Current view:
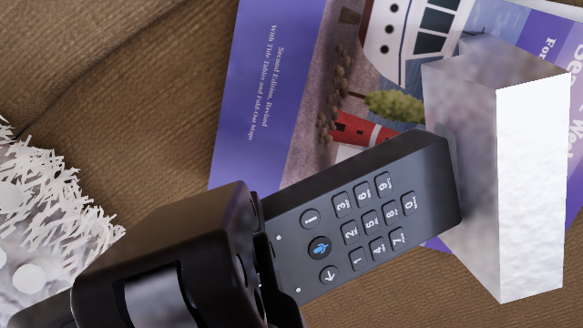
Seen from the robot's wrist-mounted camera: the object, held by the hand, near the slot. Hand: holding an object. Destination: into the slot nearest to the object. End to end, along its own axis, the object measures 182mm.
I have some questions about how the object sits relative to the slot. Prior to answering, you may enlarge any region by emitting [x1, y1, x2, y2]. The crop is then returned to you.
[250, 38, 540, 328]
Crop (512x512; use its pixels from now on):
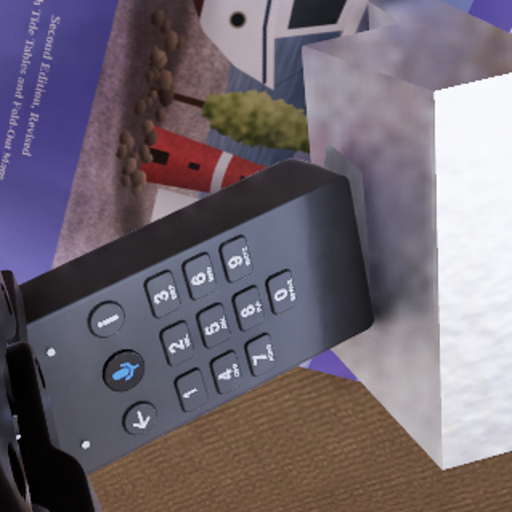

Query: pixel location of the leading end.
(337, 237)

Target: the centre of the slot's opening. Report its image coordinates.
(345, 238)

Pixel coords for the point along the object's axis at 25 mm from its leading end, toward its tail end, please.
(255, 278)

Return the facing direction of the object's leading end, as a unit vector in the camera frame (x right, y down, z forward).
[0.89, -0.40, 0.22]

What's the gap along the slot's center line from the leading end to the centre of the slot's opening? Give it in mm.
3.6 mm

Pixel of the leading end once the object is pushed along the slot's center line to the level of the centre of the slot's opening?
(350, 234)

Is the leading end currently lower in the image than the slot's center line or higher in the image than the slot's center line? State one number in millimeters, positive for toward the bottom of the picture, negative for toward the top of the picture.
-0.7

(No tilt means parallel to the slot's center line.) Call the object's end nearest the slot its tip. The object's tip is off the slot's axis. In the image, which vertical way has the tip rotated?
Up

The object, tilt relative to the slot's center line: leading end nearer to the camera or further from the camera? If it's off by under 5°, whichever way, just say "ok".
further

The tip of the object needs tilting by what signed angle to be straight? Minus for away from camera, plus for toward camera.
+7°

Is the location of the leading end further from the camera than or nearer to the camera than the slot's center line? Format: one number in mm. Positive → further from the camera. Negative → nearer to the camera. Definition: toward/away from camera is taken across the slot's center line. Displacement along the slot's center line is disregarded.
-3.8

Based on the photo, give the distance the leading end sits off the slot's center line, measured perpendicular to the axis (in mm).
3.9
